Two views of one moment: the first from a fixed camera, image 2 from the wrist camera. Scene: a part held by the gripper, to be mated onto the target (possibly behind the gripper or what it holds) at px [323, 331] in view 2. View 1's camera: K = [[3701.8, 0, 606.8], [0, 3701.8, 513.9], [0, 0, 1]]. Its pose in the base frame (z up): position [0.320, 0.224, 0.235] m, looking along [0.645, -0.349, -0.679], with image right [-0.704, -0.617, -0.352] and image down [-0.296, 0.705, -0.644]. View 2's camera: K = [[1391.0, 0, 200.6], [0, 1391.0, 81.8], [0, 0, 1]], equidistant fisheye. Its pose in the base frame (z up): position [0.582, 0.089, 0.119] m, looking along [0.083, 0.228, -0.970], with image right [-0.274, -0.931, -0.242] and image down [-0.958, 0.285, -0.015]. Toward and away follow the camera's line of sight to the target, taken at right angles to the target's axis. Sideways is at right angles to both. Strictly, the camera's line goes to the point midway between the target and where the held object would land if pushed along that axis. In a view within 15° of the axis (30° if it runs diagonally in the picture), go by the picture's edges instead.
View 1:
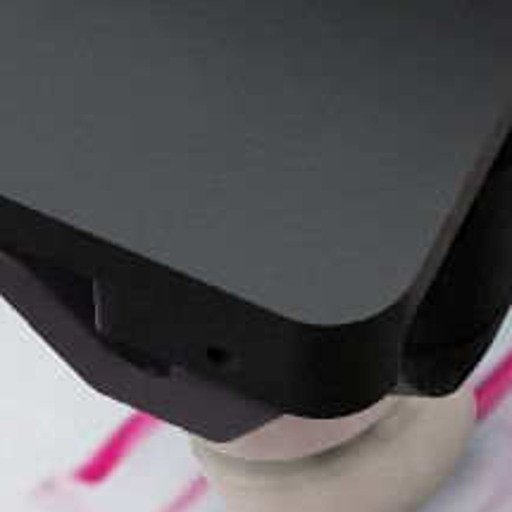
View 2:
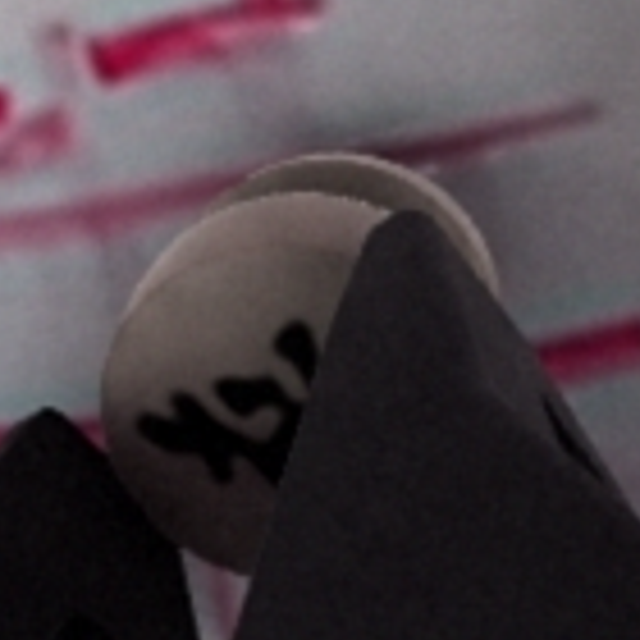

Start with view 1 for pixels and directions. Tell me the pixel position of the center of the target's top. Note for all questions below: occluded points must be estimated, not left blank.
(309, 377)

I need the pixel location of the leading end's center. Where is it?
(288, 344)

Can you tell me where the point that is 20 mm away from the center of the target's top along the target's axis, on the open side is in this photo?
(219, 230)

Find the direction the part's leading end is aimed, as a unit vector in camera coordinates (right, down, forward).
[0.15, 0.51, 0.85]

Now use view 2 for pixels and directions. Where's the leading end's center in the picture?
(308, 359)

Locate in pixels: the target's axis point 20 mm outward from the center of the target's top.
(273, 383)

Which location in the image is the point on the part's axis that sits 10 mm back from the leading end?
(291, 427)

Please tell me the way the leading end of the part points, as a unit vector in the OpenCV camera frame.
[0.18, -0.27, 0.95]

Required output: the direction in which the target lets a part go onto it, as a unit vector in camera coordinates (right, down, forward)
[0.24, 0.01, 0.97]

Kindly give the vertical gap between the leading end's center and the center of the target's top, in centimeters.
0.6 cm

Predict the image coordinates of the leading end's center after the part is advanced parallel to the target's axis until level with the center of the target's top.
(320, 346)

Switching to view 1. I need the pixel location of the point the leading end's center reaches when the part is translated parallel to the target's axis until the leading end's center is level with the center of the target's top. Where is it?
(312, 384)

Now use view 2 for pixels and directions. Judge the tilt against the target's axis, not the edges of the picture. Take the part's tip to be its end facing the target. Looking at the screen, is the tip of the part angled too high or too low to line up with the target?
Too high

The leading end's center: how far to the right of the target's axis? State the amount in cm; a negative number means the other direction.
0.0

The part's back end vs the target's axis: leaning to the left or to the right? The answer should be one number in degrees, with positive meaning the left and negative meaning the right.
-3

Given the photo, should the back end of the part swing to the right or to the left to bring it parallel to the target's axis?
Left

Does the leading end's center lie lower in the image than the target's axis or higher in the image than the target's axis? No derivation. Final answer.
Lower

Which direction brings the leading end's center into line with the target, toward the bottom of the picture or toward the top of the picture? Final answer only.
Up

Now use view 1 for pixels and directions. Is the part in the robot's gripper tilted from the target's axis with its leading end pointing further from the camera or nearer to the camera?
Further

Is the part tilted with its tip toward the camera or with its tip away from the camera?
It's tilted 16° with its tip away from the camera.
